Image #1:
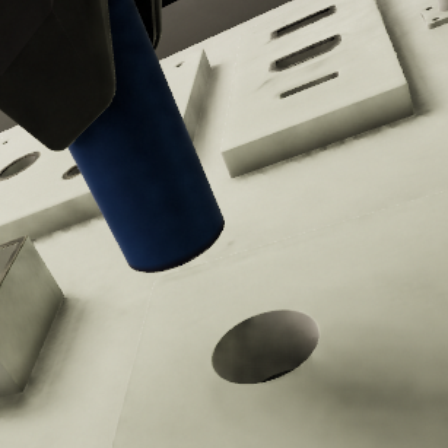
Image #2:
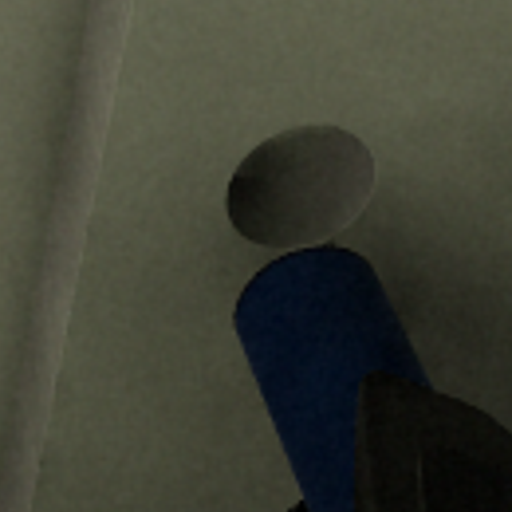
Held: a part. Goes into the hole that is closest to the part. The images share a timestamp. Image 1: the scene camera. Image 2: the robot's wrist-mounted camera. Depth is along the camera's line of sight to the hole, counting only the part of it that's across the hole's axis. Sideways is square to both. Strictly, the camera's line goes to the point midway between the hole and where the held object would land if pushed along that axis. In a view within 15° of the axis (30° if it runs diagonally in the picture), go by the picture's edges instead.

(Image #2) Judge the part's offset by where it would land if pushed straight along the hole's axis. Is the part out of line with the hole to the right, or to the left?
left

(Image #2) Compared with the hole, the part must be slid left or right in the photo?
Right

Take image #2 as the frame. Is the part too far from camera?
No
